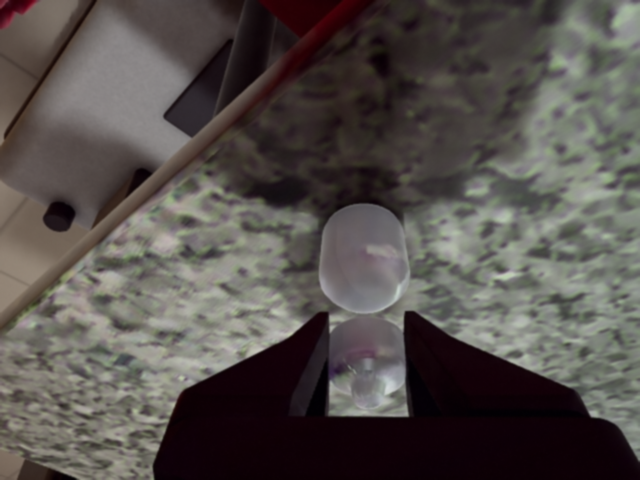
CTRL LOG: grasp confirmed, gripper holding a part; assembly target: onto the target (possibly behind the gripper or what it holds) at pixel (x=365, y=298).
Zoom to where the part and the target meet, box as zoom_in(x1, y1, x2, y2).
zoom_in(250, 220, 470, 440)
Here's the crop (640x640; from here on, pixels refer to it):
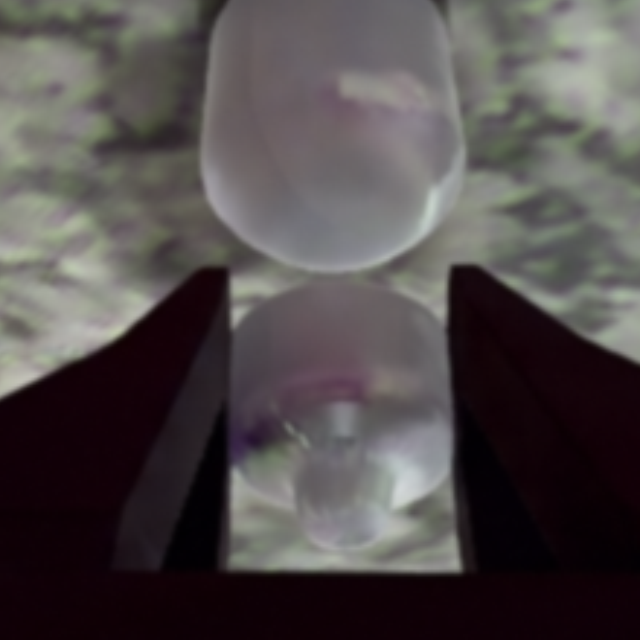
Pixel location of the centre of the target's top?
(334, 228)
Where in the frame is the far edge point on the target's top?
(336, 277)
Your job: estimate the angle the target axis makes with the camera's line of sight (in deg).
50.0
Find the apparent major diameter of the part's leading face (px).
226
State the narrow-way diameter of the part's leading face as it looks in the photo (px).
138
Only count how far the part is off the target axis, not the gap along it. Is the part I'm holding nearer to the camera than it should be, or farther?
It's nearer than it should be.
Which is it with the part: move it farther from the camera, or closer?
Move it farther from the camera, 2 mm.
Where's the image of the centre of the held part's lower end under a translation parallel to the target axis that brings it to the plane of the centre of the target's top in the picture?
(334, 218)
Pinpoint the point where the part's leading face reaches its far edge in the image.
(340, 414)
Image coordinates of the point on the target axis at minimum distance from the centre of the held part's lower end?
(338, 358)
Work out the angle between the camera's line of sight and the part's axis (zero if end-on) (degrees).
52.9
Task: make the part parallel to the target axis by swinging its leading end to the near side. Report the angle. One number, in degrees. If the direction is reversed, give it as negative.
0.9
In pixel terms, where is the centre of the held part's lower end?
(338, 348)
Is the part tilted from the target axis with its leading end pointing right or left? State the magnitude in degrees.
0.1 deg left
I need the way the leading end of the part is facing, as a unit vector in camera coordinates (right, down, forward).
[0.03, -0.69, 0.72]
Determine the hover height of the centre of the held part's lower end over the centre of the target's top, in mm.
17
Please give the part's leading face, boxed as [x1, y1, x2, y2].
[225, 276, 451, 414]
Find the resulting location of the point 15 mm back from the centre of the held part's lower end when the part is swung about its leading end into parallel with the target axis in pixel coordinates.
(342, 477)
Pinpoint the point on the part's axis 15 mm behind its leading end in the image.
(342, 476)
